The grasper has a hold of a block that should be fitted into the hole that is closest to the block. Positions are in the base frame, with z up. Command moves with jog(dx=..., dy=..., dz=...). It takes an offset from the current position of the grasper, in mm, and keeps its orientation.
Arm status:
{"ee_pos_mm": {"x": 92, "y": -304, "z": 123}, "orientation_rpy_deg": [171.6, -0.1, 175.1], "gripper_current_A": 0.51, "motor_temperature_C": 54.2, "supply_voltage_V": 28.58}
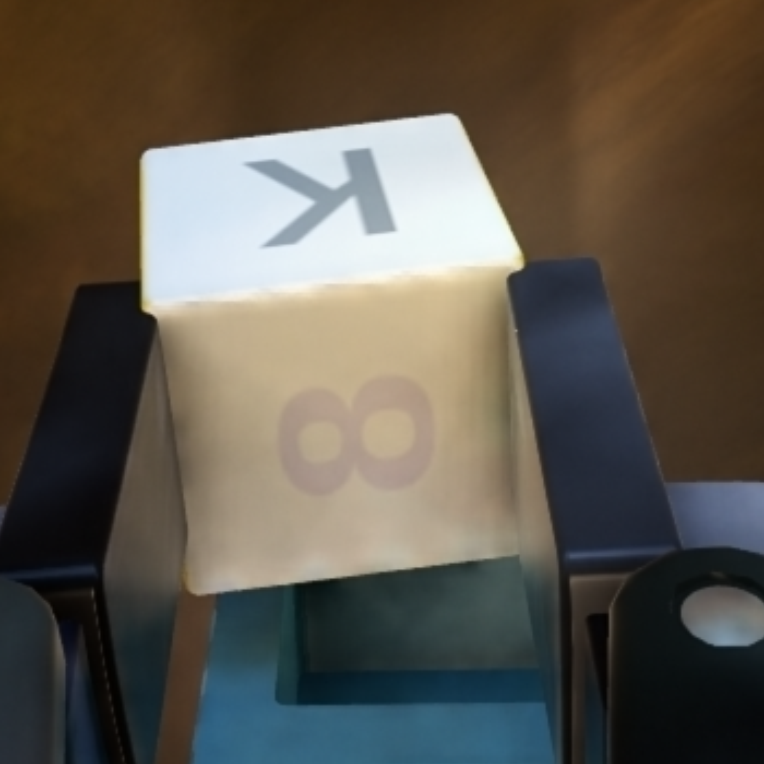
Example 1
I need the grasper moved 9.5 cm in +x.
jog(dx=95, dy=0, dz=0)
